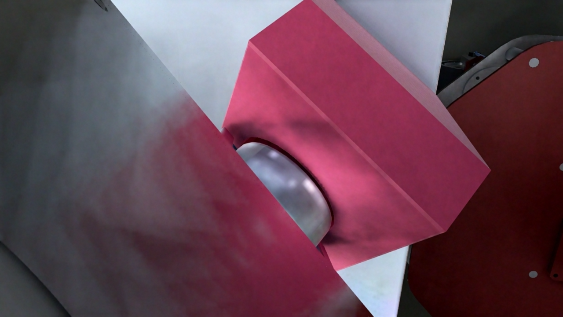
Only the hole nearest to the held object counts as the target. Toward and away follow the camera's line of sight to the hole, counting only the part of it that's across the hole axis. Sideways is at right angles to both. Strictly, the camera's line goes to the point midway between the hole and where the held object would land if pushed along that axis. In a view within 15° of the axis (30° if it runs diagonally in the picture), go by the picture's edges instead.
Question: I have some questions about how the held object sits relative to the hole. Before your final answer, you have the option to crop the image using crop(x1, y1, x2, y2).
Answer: crop(190, 80, 400, 290)
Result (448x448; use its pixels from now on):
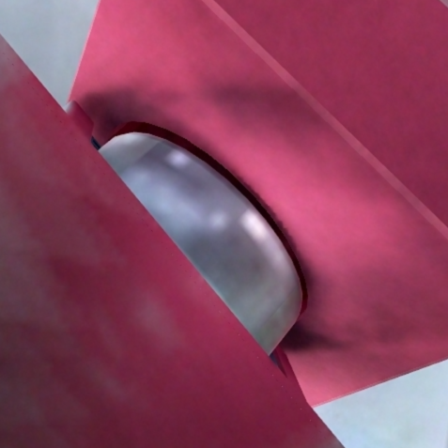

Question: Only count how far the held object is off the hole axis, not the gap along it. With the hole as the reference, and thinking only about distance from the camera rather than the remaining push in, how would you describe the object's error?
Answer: Closer to the camera than the target

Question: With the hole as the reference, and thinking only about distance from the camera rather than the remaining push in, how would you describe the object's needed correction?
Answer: Further from the camera

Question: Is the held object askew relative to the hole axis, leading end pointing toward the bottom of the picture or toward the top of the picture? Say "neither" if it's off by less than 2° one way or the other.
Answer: neither

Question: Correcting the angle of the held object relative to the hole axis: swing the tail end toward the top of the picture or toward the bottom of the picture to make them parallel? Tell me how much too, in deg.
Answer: 1° up

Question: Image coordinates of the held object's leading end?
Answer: (204, 228)

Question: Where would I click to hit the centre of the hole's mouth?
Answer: (202, 227)

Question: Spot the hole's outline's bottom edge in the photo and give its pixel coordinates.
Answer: (295, 323)

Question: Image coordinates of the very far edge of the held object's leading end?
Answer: (172, 259)

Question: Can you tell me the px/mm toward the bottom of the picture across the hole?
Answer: 5.6

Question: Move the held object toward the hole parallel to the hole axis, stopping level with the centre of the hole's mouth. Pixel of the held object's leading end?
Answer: (208, 224)

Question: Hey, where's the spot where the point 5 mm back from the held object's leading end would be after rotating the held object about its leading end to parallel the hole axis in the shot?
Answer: (184, 247)
